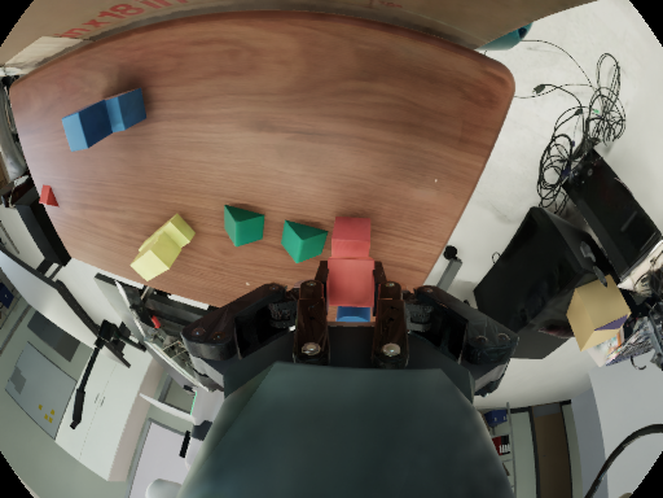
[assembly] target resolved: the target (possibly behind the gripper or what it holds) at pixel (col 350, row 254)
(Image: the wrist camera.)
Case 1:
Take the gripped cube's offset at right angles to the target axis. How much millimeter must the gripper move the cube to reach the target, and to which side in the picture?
1.9 mm to the left

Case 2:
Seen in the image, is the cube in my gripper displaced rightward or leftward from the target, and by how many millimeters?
Rightward, 1.9 mm

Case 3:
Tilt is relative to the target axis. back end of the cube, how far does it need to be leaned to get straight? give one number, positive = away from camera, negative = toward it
+41°
